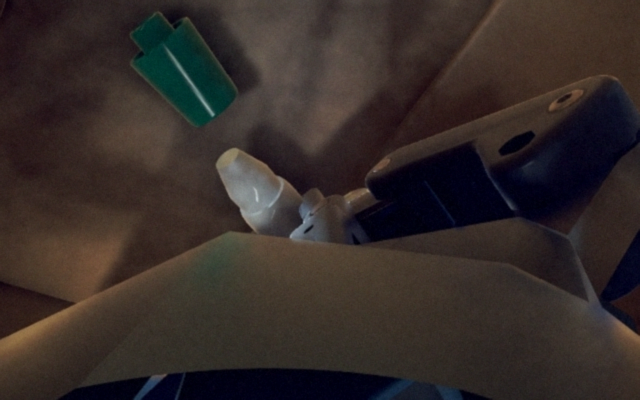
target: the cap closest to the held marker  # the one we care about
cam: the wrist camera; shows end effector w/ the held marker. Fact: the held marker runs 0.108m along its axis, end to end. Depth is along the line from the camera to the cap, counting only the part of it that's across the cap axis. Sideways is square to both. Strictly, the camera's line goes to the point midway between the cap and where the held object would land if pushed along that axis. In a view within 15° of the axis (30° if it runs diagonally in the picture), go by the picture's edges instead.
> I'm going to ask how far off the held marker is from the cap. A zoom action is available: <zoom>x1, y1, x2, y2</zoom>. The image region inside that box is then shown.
<zoom>100, 30, 310, 240</zoom>
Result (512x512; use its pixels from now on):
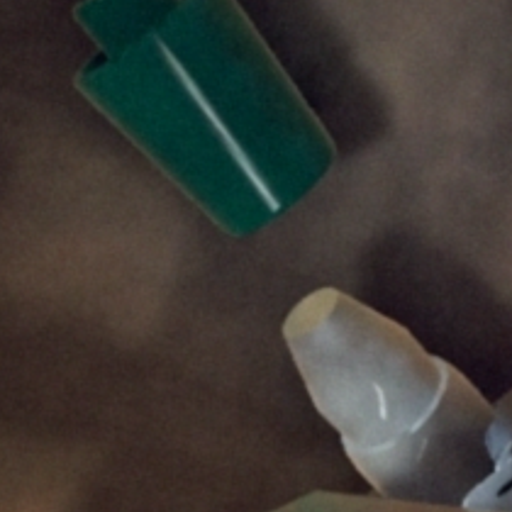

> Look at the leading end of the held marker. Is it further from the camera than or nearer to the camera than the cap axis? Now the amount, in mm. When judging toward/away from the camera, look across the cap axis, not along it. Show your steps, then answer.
Leading end at [309, 312], cap at [281, 189]
Gap along the axis ≈ 11.5 mm
Pushed straight in, it lands at [243, 238]
Its miss has a component of 12.5 px nearer to the camera
Scale that way ≈ 2.33 px/mm
Offset = 12.5 / 2.33 = 5.4 mm
Answer: 5.4 mm nearer

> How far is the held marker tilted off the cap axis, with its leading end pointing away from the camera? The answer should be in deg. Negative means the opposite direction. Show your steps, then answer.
Leading end at [309, 312]
30 mm back along its center line: [454, 469]
If it were straight, that would be at [459, 480]
The difference has a component of 10.9 px further from the camera
At about 3.83 px/mm, that's 10.9 / 3.83 = 2.8 mm
Its back end leans asin(2.8 / 30) = 5° that way, so its leading end points nearer to the camera
Answer: -5

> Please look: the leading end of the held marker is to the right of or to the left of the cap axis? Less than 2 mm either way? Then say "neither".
Left

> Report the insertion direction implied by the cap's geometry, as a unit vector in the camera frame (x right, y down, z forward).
[-0.54, -0.67, -0.50]

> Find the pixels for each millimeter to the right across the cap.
8.7

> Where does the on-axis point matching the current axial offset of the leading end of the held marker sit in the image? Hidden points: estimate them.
[344, 263]
